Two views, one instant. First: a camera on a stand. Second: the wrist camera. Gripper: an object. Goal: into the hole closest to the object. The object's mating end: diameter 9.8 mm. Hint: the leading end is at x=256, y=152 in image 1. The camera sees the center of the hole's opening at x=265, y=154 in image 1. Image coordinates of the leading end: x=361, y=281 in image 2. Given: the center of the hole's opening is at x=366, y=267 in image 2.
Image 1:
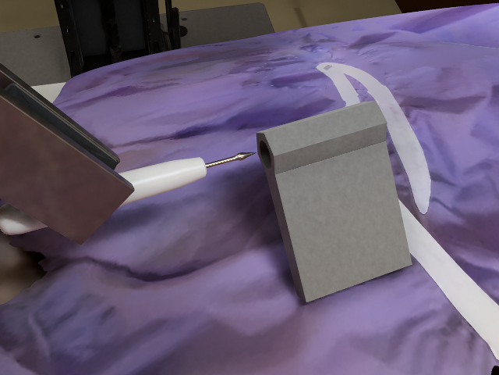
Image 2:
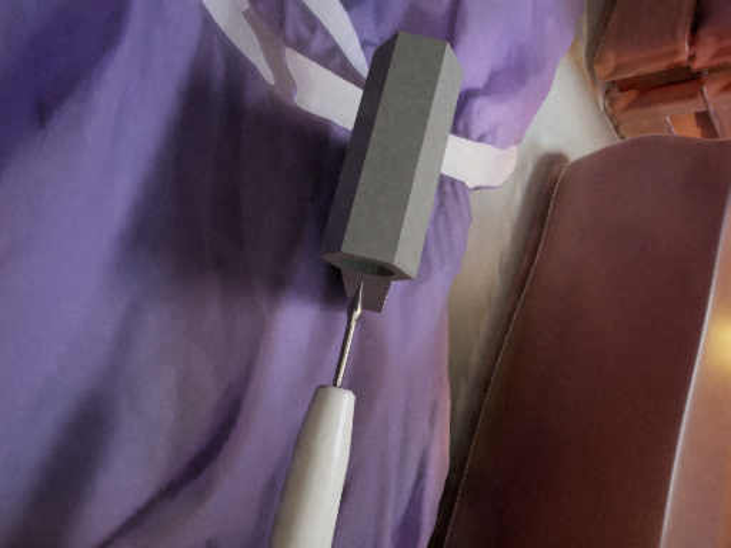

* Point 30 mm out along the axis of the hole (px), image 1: x=184, y=178
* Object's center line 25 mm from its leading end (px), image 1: x=188, y=170
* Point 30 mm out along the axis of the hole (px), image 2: x=325, y=430
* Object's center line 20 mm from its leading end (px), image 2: x=335, y=391
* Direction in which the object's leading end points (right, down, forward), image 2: [0.22, -0.95, 0.22]
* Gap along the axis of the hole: 0.003 m
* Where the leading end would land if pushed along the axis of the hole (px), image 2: x=365, y=265
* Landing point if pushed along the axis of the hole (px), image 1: x=264, y=150

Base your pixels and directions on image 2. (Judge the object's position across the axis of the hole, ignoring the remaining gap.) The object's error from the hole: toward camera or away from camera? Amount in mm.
Toward camera, 2 mm.

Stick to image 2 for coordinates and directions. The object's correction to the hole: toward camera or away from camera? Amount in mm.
Away from camera, 2 mm.

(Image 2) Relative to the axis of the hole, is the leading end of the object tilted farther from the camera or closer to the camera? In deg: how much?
1° farther

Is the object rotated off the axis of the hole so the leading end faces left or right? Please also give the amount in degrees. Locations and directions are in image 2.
1° left

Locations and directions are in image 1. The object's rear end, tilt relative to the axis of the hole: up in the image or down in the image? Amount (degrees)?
1° up
